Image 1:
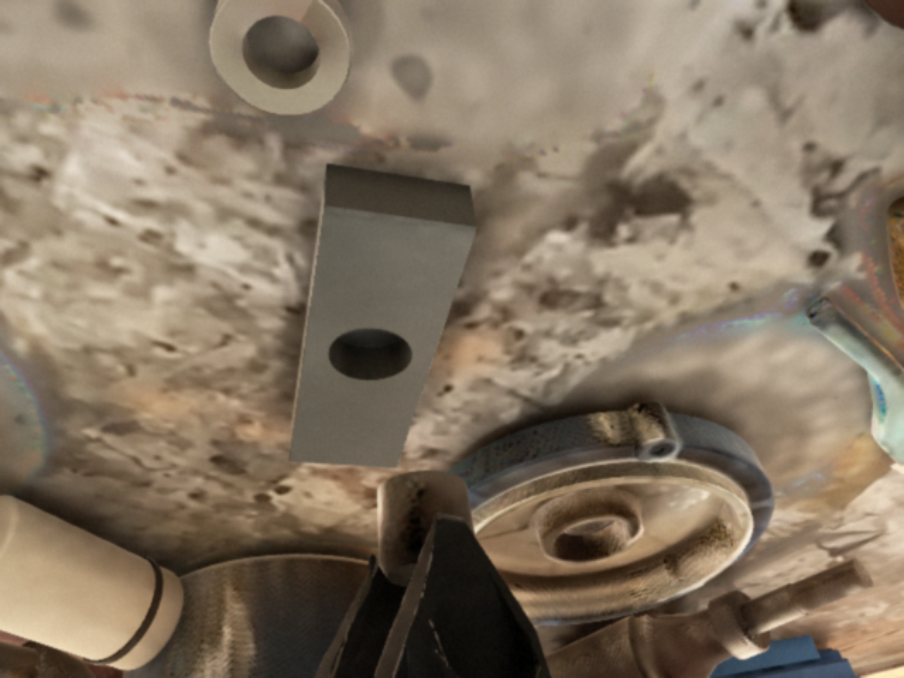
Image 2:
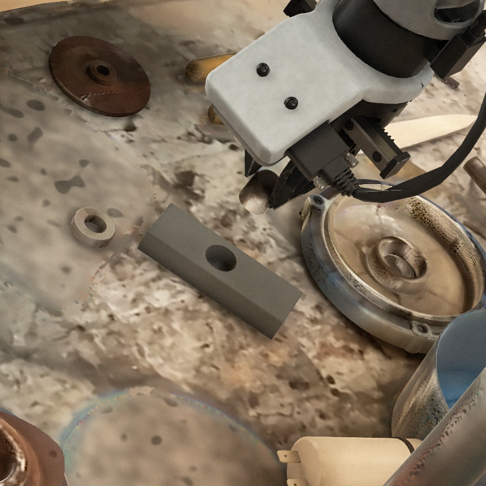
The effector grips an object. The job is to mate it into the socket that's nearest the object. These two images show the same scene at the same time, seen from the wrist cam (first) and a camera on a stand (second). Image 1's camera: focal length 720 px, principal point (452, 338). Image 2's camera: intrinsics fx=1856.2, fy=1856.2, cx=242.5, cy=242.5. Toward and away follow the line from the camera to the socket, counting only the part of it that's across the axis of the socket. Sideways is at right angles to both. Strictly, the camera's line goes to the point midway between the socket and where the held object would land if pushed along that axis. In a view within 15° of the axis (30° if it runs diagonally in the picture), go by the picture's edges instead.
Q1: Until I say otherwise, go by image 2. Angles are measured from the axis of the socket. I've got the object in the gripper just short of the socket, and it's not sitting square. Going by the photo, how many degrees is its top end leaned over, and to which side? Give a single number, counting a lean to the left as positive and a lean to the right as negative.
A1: -6°

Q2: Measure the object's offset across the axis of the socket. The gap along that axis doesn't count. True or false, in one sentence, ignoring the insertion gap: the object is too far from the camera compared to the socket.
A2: True, it is too far from the camera.
